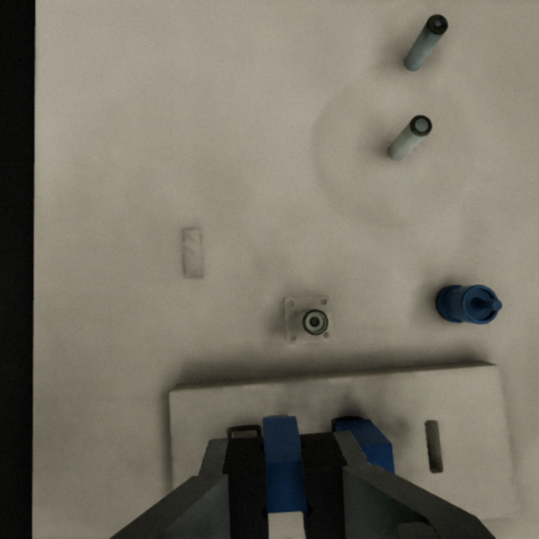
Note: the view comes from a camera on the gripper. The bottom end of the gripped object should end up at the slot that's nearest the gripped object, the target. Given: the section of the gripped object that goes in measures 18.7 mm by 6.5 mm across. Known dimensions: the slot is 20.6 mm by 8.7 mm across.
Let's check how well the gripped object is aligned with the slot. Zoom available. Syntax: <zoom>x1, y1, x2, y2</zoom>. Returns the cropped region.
<zoom>200, 309, 430, 539</zoom>
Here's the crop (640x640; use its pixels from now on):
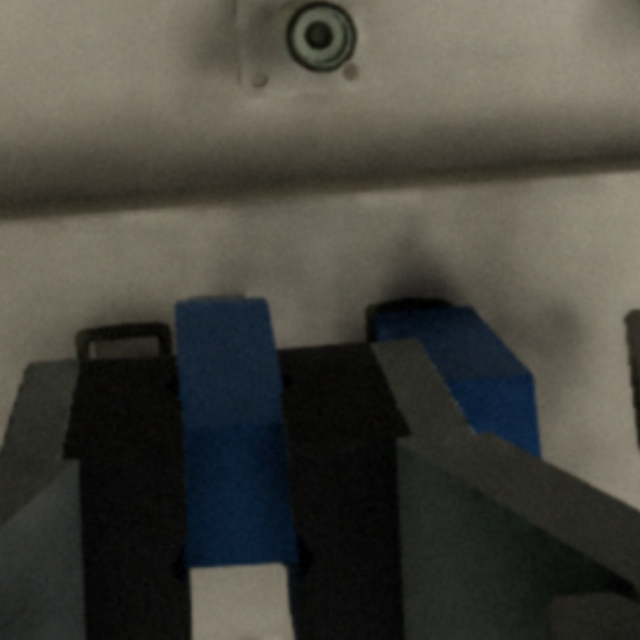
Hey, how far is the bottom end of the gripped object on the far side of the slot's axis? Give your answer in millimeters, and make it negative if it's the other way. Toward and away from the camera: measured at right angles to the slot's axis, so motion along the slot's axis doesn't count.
-8.7
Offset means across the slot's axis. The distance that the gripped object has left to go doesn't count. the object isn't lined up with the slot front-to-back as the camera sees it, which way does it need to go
back, away from the camera
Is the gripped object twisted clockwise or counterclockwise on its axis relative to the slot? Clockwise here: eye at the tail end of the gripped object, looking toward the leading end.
clockwise
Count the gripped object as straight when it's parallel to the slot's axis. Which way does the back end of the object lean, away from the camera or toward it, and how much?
Toward the camera, 8.9 degrees.
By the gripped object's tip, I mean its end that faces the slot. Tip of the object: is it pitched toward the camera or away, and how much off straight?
Away, 8.9°
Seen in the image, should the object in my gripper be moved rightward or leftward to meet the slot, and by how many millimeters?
Leftward, 10.8 mm
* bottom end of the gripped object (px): (220, 387)
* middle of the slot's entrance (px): (128, 427)
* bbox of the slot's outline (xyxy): [87, 335, 169, 521]
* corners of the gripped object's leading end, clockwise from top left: (187, 296), (245, 293), (255, 481), (195, 485)
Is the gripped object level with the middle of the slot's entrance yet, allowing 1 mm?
no
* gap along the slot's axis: 9.8 mm
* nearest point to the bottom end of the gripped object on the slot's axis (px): (124, 476)
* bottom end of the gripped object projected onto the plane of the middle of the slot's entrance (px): (215, 347)
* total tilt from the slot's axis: 8.9 degrees
